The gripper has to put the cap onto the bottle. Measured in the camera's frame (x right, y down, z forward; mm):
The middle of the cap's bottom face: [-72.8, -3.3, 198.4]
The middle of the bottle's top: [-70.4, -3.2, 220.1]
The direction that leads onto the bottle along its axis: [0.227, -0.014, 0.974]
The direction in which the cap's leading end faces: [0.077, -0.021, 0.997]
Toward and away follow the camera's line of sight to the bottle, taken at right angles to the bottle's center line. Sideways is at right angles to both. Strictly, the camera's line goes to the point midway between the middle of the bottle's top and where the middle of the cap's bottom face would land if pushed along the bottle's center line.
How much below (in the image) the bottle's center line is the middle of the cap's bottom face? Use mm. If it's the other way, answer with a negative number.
0
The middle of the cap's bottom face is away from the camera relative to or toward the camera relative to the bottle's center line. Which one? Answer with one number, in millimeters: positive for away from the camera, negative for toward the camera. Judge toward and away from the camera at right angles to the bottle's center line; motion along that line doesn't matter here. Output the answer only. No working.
-3
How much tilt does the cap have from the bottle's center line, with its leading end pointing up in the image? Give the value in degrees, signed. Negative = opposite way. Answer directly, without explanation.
0
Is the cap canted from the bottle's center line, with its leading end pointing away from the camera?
Yes
